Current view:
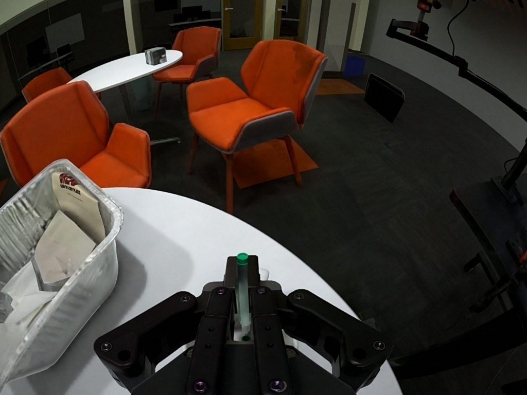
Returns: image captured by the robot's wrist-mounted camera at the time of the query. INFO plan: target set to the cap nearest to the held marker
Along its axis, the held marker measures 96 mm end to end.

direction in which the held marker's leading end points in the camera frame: [-0.02, 0.92, 0.39]
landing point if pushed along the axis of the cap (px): (246, 340)
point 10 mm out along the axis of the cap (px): (246, 332)
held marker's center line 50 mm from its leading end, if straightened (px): (244, 295)
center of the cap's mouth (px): (246, 338)

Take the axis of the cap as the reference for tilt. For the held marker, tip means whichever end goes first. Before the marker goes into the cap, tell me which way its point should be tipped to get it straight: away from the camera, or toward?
Toward

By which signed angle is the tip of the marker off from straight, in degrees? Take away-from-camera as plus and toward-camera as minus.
+8.2°
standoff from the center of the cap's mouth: 9.1 mm
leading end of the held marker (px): (246, 334)
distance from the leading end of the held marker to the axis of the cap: 2.2 mm
